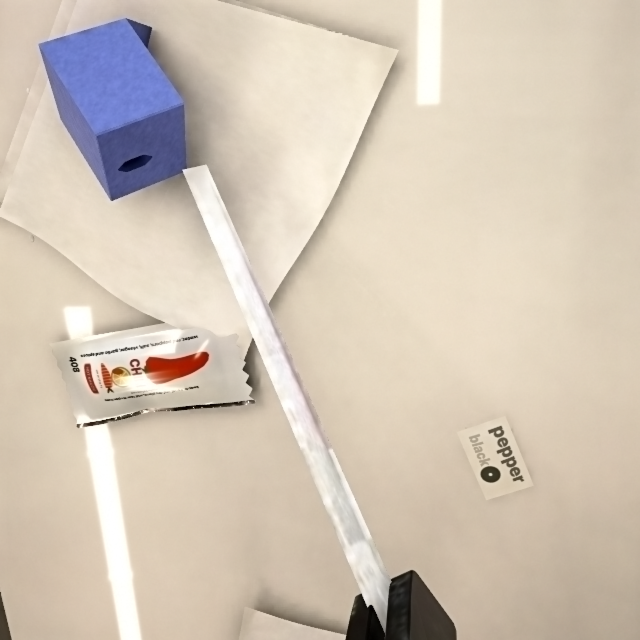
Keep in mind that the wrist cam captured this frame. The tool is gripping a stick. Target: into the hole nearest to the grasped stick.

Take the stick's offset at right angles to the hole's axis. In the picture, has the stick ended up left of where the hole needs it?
No
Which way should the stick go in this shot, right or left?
It should go left.
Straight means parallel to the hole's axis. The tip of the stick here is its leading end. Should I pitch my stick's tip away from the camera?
No.
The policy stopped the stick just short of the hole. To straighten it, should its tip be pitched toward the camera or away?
Its tip should be pitched toward the camera.
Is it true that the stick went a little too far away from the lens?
Yes
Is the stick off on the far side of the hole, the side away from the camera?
Yes
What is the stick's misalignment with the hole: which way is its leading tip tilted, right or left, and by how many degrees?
Right, 9 degrees
